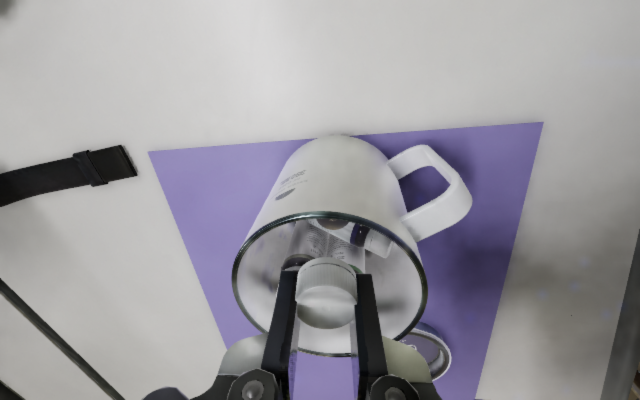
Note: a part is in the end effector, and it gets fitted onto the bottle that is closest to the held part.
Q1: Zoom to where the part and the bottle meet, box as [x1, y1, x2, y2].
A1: [230, 170, 400, 340]
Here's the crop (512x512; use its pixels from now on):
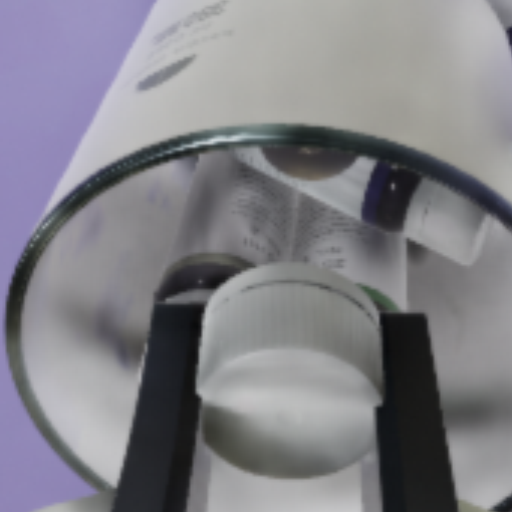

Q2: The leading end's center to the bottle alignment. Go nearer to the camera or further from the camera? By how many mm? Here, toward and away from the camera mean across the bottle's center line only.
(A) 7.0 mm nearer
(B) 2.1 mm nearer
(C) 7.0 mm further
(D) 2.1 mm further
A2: A

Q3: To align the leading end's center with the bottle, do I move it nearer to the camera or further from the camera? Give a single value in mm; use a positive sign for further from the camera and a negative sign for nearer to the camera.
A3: -7.0

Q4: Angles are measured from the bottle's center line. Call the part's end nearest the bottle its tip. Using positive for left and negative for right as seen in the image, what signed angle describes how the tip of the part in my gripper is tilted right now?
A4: 4°

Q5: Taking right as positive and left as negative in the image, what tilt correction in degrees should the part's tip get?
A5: 4°
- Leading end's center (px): (290, 329)
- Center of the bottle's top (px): (309, 136)
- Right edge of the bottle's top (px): (363, 142)
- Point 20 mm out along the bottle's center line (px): (299, 217)
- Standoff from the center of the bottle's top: 32.8 mm
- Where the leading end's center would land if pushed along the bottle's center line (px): (308, 175)
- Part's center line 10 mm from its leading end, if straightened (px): (283, 393)
